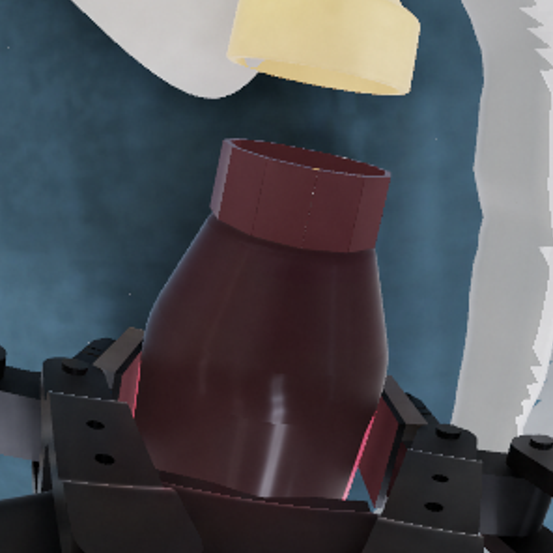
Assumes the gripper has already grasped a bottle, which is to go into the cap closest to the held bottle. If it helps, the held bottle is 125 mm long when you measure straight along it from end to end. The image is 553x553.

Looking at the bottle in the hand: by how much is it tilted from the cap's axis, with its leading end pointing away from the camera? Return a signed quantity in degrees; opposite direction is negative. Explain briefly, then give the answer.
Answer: If it were straight, the bottle would be seen about 93° from end-on
It's seen about 96° from end-on
Its rear end leans 96 - 93 = 3° away from the camera, so its leading end points towards the camera
Answer: -3
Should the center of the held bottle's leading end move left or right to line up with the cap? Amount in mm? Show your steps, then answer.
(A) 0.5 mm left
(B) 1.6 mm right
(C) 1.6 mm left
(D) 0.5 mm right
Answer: Leading end at (308, 156), cap at (317, 77)
Gap along the axis ≈ 18.0 mm
Pushed straight in, it lands at (324, 75)
Its miss has a component of 7.1 px right
Scale that way ≈ 4.45 px/mm
Offset = 7.1 / 4.45 = 1.6 mm
Answer: C
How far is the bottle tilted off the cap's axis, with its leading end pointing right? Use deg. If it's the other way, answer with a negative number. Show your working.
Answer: Leading end at (308, 156)
50 mm back along its center line: (263, 360)
If it were straight, that would be at (265, 366)
The difference has a component of 2.5 px left
At about 4.38 px/mm, that's 2.5 / 4.38 = 0.6 mm
Its rear end leans asin(0.6 / 50) = 1° that way, so its leading end points right
Answer: 1
